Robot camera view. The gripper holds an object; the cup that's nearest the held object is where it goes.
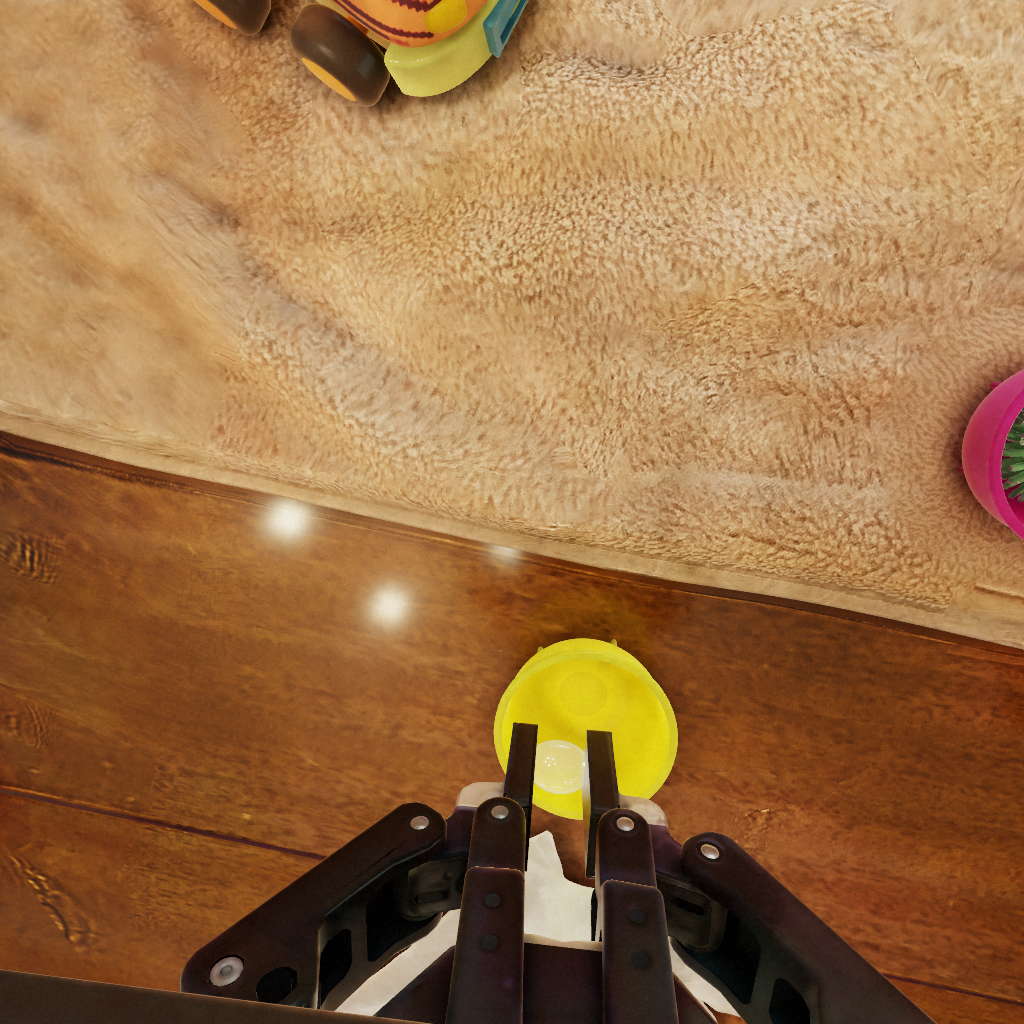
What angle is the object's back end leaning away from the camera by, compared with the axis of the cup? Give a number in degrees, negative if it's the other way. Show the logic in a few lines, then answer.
Leading end at [559, 759]
10 mm back along its center line: [558, 785]
If it were straight, that would be at [558, 778]
The difference has a component of 7.6 px away from the camera
At about 3.1 px/mm, that's 7.6 / 3.1 = 2.5 mm
Its back end leans asin(2.5 / 10) = 14° that way, so its leading end points towards the camera
So: 14
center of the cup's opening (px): [584, 738]
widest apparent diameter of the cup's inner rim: 169 px
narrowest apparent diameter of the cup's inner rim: 153 px
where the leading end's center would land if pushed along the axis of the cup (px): [560, 737]
